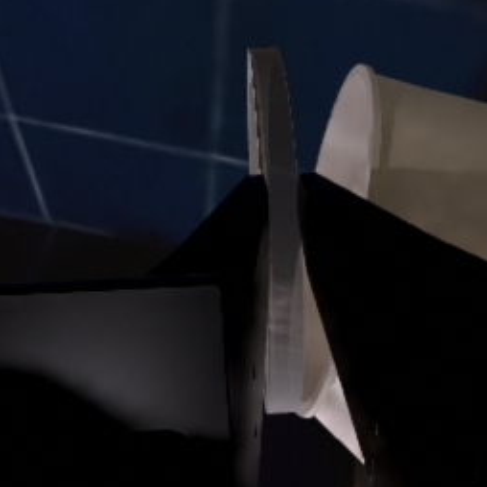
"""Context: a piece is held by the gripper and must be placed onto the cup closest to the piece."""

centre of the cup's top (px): (322,231)
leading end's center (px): (280,221)
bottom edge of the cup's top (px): (291,404)
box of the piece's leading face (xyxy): [268, 47, 304, 412]
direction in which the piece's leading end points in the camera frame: [1.00, -0.05, 0.01]
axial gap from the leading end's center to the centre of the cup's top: 14.1 mm
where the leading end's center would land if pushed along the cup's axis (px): (322,229)
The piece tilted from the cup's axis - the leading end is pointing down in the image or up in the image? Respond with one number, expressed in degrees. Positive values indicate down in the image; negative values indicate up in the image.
-14
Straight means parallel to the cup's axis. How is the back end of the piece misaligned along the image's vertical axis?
Tilted down
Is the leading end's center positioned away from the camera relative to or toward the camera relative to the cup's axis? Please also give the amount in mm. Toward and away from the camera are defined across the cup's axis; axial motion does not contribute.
Can't tell exactly from this view: probably between 4.0 mm toward and 13.0 mm away. A closer look or another angle would help.
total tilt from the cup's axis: 14°
